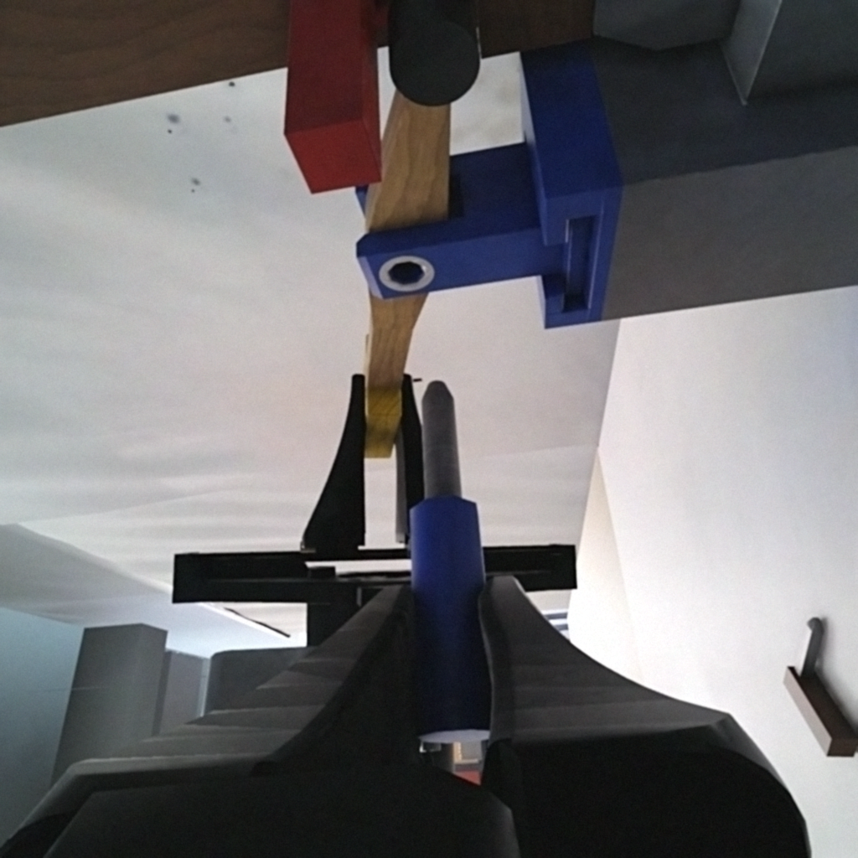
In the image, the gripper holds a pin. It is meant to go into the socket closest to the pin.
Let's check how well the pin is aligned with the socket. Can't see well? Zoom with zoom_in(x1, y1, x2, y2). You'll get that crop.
zoom_in(260, 220, 630, 590)
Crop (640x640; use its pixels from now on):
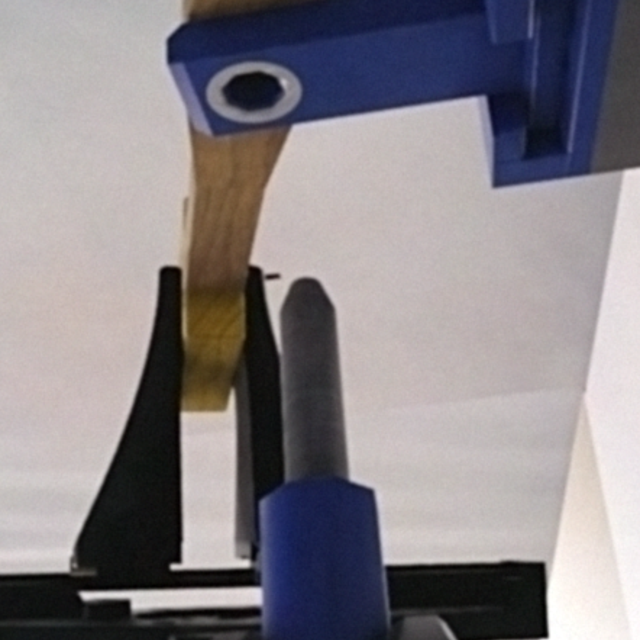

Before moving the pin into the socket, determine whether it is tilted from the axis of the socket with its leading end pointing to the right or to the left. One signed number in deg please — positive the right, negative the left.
1.3

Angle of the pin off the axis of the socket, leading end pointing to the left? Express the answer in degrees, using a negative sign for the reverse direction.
-1.3

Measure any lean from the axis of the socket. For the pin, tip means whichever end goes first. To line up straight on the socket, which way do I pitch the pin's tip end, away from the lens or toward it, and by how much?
Toward the lens, 11.3°

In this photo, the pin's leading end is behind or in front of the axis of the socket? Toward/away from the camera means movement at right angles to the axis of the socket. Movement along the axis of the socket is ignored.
in front

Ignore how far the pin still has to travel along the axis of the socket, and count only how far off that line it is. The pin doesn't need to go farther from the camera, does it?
Yes, it does.
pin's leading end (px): [305, 285]
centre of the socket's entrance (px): [253, 93]
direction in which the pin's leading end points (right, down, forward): [-0.04, -0.82, 0.57]
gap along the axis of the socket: 0.0368 m
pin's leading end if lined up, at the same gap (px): [268, 300]
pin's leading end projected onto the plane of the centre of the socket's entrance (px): [287, 74]
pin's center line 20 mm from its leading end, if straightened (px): [317, 418]
